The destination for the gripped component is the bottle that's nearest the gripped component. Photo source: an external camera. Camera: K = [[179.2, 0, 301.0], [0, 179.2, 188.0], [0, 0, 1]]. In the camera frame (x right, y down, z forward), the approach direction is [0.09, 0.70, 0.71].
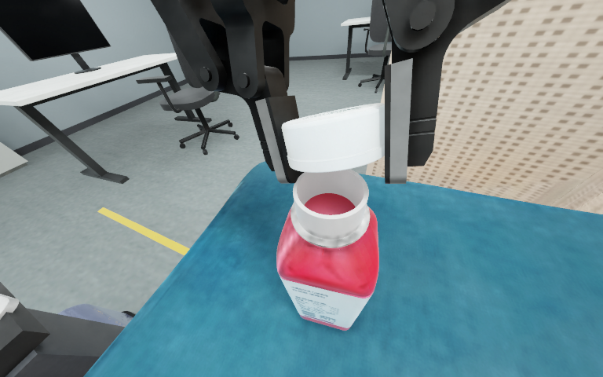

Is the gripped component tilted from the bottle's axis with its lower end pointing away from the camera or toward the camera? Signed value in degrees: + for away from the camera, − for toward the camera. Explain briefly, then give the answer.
If it were straight, the gripped component would be seen about 55° from end-on
It's seen about 75° from end-on
Its upper end leans 75 - 55 = 20° away from the camera, so its lower end points toward the camera
=> -20

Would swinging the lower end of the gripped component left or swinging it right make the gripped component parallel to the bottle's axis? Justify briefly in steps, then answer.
Lower end at [335, 155]
10 mm back along its center line: [332, 131]
If it were straight, that would be at [336, 134]
The difference has a component of 4.0 px left
At about 2.57 px/mm, that's 4.0 / 2.57 = 1.6 mm
Its upper end leans asin(1.6 / 10) = 9° that way, so its lower end points right
=> Left

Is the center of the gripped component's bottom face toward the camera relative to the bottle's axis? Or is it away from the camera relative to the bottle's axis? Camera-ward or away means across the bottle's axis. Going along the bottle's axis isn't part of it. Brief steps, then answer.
Lower end at [335, 155], bottle at [329, 187]
Gap along the axis ≈ 13.0 mm
Pushed straight on, it lands at [334, 178]
Its miss has a component of 10.0 px away from the camera
Scale that way ≈ 1.49 px/mm
Offset = 10.0 / 1.49 = 6.7 mm
=> Away

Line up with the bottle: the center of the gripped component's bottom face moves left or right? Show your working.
Lower end at [335, 155], bottle at [329, 187]
Gap along the axis ≈ 13.0 mm
Pushed straight on, it lands at [334, 178]
Its miss has a component of 4.3 px right
Scale that way ≈ 2.18 px/mm
Offset = 4.3 / 2.18 = 2.0 mm
=> Left

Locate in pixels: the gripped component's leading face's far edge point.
[337, 145]

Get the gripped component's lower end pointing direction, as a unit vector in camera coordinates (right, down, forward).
[0.19, 0.90, 0.39]

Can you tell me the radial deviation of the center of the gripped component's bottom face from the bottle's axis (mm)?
7.0 mm
